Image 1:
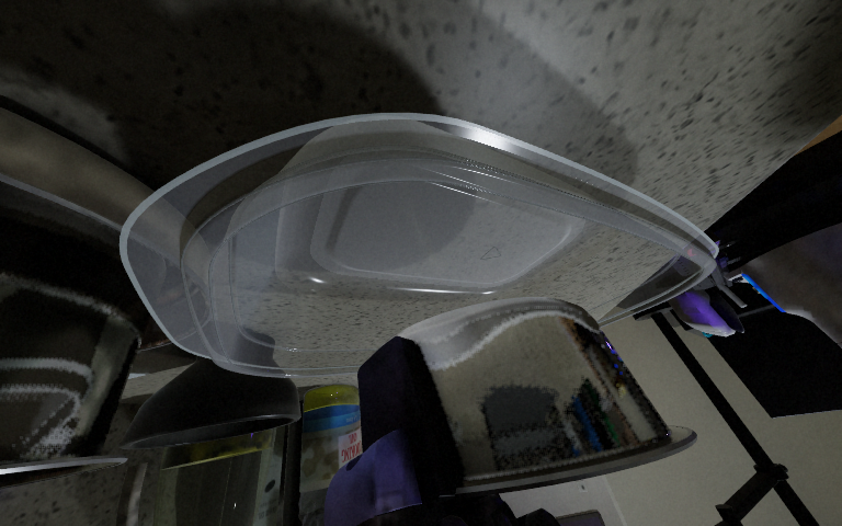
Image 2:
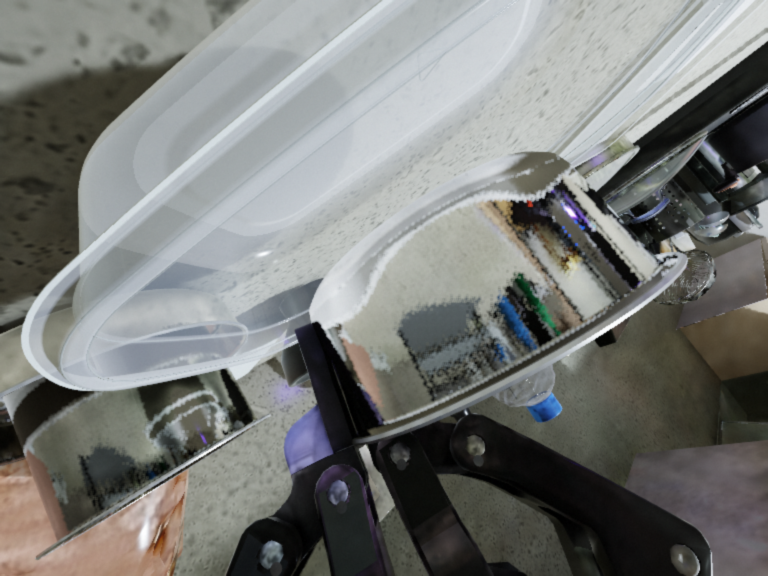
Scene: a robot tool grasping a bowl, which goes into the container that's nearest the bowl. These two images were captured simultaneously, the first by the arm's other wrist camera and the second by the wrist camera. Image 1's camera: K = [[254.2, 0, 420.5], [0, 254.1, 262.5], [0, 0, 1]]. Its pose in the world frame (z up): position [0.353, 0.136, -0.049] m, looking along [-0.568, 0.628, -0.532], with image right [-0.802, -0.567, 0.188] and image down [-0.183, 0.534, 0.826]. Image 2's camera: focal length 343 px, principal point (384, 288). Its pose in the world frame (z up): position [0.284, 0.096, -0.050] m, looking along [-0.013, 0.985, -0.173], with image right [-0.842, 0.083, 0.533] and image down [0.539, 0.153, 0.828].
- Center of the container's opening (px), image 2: (445, 207)
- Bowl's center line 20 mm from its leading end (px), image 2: (456, 290)
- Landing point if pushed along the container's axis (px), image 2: (416, 228)
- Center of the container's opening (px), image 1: (488, 327)
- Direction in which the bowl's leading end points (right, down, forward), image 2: [-0.50, -0.84, 0.19]
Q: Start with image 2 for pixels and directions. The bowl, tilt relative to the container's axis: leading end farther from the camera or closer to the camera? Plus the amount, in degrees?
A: 1 deg farther
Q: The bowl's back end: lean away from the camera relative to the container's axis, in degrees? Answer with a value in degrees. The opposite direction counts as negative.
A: -1
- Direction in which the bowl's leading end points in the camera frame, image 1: [-0.17, -0.81, 0.56]
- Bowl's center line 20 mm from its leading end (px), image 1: (486, 389)
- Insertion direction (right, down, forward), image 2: [-0.53, -0.83, 0.17]
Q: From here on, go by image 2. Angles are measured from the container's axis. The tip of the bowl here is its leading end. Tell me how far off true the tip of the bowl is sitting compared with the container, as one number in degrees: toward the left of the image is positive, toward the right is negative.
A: -2°
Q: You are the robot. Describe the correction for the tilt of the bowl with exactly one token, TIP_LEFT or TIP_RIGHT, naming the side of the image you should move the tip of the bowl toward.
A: TIP_LEFT
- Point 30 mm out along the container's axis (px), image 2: (495, 277)
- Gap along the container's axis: 6.4 mm
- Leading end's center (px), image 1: (472, 341)
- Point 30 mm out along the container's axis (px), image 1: (511, 394)
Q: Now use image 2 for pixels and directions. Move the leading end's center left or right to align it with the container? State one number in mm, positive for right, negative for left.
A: 12.4
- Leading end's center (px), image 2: (426, 242)
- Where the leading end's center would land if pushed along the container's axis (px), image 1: (468, 328)
